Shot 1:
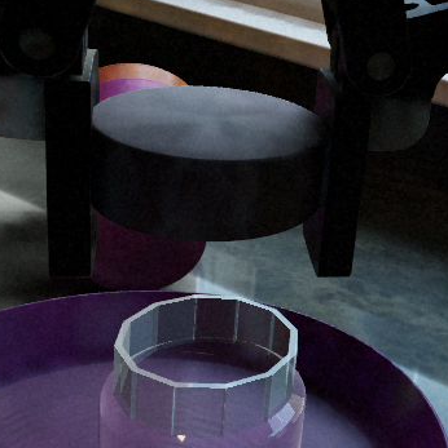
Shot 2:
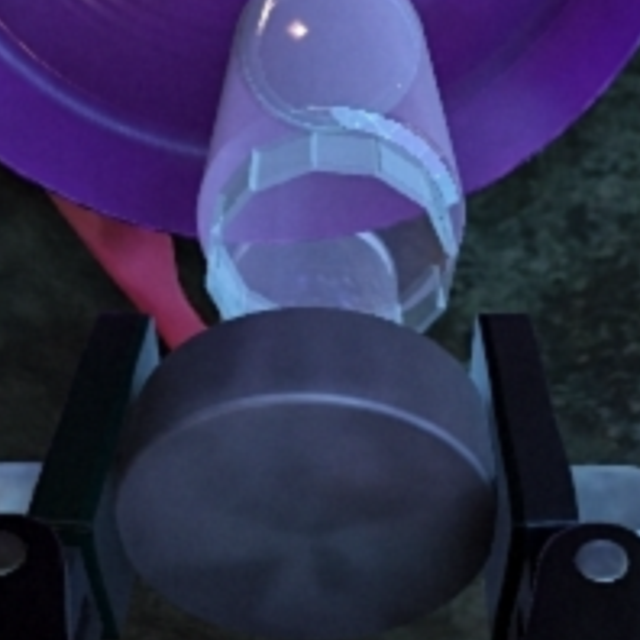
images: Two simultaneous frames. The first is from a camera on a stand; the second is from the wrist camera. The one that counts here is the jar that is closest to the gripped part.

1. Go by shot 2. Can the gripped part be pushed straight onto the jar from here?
No. Shift the gripped part 2 mm to the right and 3 mm nearer to the camera. Then slide it straight on.
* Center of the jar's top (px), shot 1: (210, 337)
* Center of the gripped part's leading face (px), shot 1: (208, 192)
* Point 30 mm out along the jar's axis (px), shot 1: (218, 205)
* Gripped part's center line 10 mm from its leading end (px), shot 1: (210, 143)
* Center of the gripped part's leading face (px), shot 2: (309, 444)
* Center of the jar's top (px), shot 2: (330, 272)
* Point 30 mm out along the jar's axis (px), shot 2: (329, 408)
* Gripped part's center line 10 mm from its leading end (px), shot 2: (306, 505)
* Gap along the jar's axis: 34 mm
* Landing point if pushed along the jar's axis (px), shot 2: (315, 287)
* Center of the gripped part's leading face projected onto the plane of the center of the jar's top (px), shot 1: (198, 344)
